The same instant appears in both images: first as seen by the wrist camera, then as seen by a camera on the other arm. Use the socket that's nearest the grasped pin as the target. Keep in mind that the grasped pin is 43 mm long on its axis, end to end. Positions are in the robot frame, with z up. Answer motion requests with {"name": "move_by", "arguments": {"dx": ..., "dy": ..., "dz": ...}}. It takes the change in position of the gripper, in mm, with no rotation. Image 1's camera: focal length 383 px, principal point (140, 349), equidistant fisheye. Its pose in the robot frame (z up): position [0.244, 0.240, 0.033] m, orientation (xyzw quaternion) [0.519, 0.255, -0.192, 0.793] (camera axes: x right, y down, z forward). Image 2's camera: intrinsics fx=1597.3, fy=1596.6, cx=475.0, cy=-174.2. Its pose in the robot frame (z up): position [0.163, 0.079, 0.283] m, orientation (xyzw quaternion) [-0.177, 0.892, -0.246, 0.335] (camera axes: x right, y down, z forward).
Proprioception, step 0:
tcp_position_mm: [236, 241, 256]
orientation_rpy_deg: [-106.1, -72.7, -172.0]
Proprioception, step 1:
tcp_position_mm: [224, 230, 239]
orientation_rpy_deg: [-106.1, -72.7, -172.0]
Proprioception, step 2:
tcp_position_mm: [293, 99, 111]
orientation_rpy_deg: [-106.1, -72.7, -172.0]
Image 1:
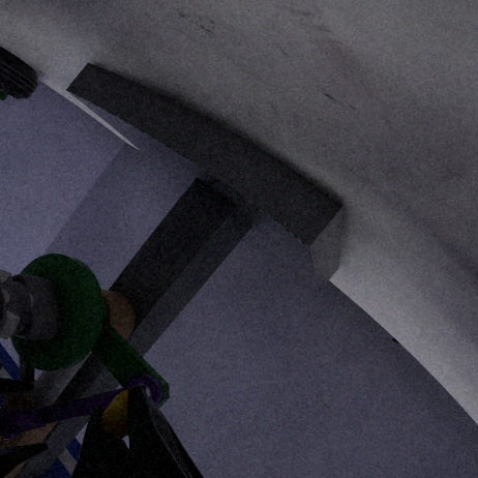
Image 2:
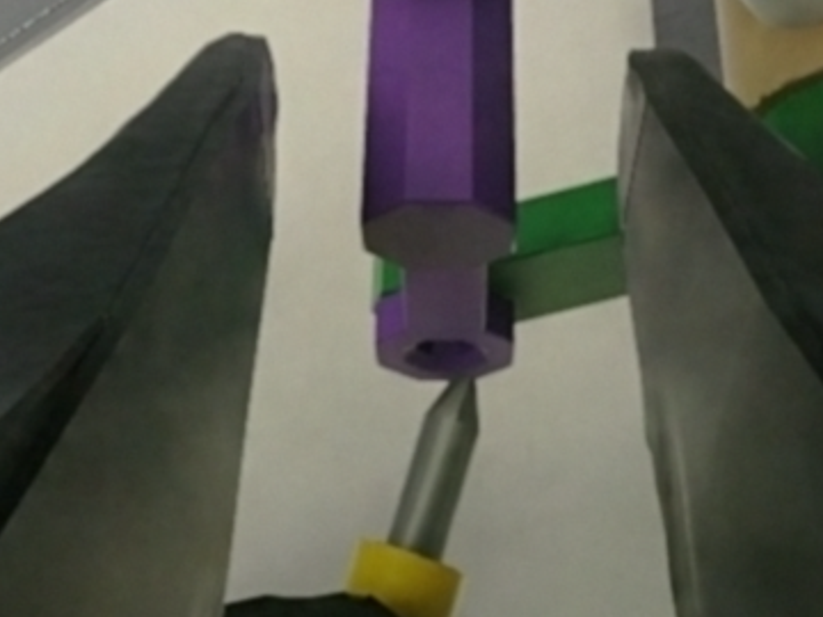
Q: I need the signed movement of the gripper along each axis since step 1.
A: [69, -131, -128]

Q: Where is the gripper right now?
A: [293, 99, 111]

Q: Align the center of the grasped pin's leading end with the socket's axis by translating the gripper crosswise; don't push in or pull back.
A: {"name": "move_by", "arguments": {"dx": 1, "dy": 1, "dz": 2}}
